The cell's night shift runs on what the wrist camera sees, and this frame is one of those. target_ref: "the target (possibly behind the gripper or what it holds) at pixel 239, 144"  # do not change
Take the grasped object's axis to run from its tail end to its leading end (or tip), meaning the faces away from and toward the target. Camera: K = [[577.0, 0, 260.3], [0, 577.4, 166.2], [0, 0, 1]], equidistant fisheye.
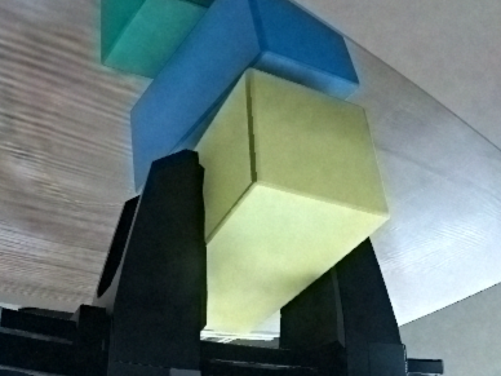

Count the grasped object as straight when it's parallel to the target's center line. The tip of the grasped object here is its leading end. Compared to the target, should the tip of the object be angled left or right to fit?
Left.

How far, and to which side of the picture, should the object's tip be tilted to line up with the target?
6.8° to the left

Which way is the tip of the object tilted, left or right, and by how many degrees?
Right, 6.8 degrees

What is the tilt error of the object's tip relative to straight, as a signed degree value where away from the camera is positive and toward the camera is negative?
+8.2°

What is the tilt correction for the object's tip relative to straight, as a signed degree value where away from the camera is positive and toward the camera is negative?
-8.2°

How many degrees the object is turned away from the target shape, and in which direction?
7.5° counterclockwise
